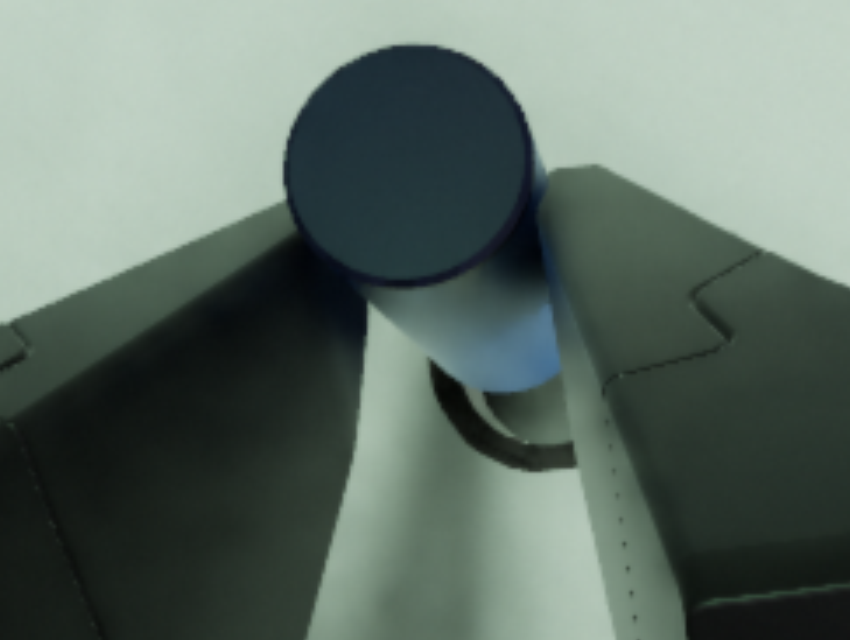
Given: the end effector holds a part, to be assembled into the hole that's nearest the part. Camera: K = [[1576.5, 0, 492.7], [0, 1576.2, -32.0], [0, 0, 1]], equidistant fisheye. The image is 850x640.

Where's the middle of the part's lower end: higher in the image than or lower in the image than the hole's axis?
higher
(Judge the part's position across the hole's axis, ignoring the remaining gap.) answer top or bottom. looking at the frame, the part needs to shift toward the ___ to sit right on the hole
bottom
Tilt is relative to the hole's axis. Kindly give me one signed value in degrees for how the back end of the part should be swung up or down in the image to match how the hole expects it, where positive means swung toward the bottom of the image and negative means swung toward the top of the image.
+3°
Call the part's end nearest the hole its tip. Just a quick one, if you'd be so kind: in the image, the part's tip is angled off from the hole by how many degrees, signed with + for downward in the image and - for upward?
+3°
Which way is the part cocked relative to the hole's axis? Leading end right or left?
left
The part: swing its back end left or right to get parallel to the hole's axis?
left
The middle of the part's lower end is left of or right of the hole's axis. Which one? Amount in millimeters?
3.1 mm left
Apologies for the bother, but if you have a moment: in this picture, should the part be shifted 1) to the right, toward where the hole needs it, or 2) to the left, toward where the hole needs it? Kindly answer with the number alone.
1
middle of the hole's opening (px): (546, 354)
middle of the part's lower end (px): (504, 307)
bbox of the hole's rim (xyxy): [456, 264, 637, 445]
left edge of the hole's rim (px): (456, 356)
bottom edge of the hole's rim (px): (546, 445)
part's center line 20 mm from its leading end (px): (473, 261)
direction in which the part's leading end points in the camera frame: [0.13, 0.39, 0.91]
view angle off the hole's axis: 13 deg
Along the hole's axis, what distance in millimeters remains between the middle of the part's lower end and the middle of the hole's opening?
Hard to tell when looking along the axis: roughly 2 to 18 mm. A side view would settle it.
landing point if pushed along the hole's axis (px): (514, 313)
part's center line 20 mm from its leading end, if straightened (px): (448, 275)
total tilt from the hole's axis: 6 deg
